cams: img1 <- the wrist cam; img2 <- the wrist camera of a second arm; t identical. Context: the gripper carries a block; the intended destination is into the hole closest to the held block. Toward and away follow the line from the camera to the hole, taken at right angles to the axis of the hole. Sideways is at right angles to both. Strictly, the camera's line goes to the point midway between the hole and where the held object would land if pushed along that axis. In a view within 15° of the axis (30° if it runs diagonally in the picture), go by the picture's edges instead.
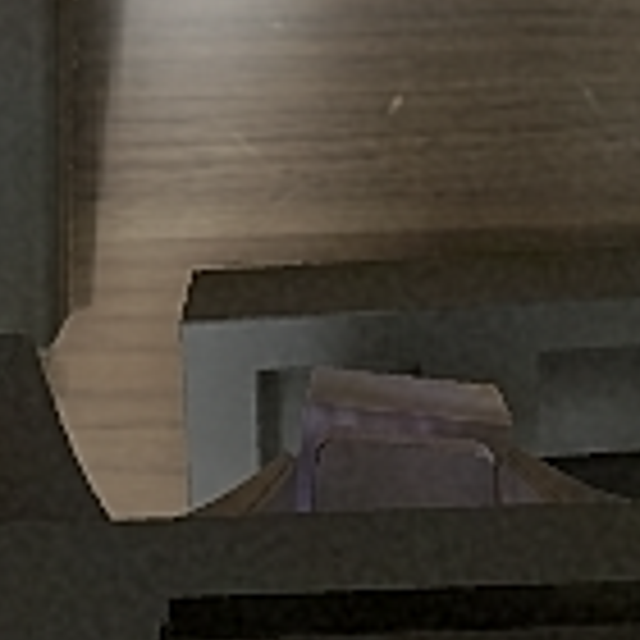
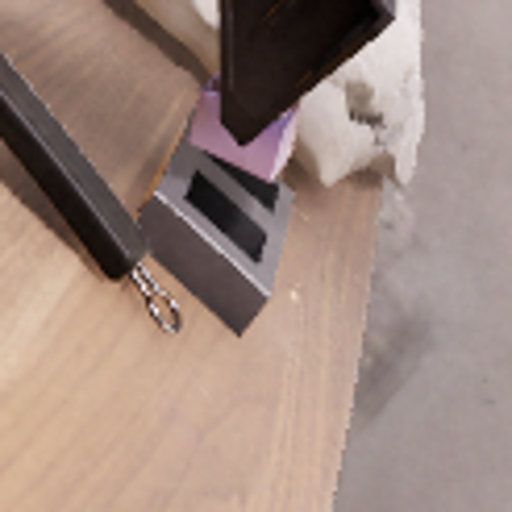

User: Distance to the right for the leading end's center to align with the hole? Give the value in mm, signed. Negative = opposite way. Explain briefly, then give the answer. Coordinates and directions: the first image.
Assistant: Leading end at [397, 478], hole at [345, 445]
Gap along the axis ≈ 19.6 mm
Pushed straight in, it lands at [386, 400]
Its miss has a component of 44.7 px to the right
Scale that way ≈ 5.25 px/mm
Offset = 44.7 / 5.25 = 8.5 mm
So: -8.5
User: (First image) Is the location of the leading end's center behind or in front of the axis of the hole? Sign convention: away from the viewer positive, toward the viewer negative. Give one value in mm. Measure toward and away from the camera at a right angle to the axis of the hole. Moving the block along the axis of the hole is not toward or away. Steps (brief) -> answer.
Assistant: The first image: leading end at [397, 478], hole at [345, 445]
The second image: leading end at [240, 148], hole at [227, 216]
Let g be the gap along the axis, d the offset away from the first image's camera, and s the offset to the right in the first image
s ≈ 8.5 mm
In the first image it looks 5.4 mm out along the axis: 0.61 g + 0.79 d - 0.03 s = 5.4
In the second image it looks 20.9 mm out along the axis: 0.95 g + 0.05 d + 0.32 s = 20.9
Solving: g = 19.6 mm, d = -7.9 mm
So: -7.9
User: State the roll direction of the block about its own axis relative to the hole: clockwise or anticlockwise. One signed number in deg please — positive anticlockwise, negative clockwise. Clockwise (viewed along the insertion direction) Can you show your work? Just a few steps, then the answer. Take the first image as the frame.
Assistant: Across its leading end, its midline runs from [303, 467] to [491, 488]
Matched to the hole, that would run from [302, 481] to [491, 475]
So it's rolled about 7° clockwise
So: -7
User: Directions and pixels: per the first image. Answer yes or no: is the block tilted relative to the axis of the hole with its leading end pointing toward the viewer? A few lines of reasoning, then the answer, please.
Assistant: If it were straight, the block would be seen about 40° from end-on
It's seen about 20° from end-on
Its back end leans 40 - 20 = 20° toward the viewer, so its leading end points away from the viewer
So: no
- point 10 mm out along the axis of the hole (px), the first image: [348, 485]
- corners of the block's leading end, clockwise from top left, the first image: [313, 365], [497, 385], [485, 597], [292, 574]
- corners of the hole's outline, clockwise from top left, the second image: [196, 169], [267, 233], [258, 266], [183, 198]
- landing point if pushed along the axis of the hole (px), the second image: [210, 192]
